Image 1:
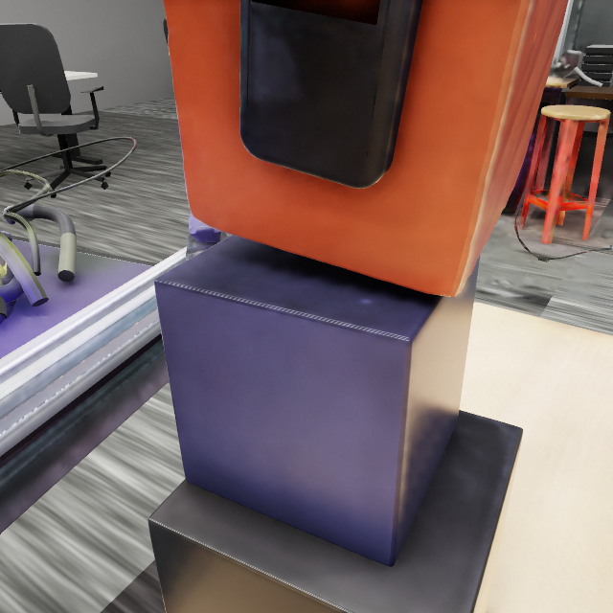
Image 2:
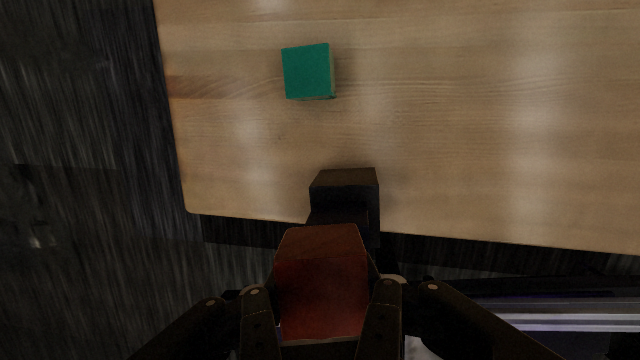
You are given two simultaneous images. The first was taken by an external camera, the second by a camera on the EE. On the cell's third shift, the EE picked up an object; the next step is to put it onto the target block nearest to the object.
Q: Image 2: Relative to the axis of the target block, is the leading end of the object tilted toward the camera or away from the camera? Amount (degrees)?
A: away, 9°
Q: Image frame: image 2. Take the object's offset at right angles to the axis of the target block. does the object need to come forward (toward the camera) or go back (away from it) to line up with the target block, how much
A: back, 2 mm
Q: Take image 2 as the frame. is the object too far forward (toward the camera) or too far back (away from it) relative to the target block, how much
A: too far forward, 2 mm
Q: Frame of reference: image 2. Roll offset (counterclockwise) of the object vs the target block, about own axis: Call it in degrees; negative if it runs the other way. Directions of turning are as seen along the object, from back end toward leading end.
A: 1
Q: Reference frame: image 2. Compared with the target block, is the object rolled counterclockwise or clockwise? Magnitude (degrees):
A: counterclockwise, 1°
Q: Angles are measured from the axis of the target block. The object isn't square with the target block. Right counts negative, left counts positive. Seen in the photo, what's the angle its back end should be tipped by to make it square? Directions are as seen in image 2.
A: 7°
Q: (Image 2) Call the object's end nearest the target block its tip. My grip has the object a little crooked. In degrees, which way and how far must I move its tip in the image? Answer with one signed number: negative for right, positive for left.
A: -7°
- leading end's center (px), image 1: (366, 200)
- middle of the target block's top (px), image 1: (331, 254)
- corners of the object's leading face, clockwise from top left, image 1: (187, 223), (310, 134), (519, 180), (456, 306)
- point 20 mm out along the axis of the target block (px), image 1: (331, 152)
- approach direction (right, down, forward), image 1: [0.02, 0.89, 0.46]
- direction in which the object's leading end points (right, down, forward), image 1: [-0.02, 0.78, 0.62]
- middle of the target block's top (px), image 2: (337, 254)
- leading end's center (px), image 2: (324, 257)
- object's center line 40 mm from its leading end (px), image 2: (324, 290)
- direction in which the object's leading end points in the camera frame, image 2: [0.02, -0.15, 0.99]
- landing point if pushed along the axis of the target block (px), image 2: (325, 250)
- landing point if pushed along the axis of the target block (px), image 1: (364, 242)
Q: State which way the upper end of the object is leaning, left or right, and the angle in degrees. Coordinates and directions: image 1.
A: Right, 3 degrees
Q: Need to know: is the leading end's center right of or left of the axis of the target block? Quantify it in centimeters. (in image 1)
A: right, 0.7 cm
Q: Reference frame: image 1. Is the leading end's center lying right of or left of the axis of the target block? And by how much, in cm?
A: right, 0.7 cm
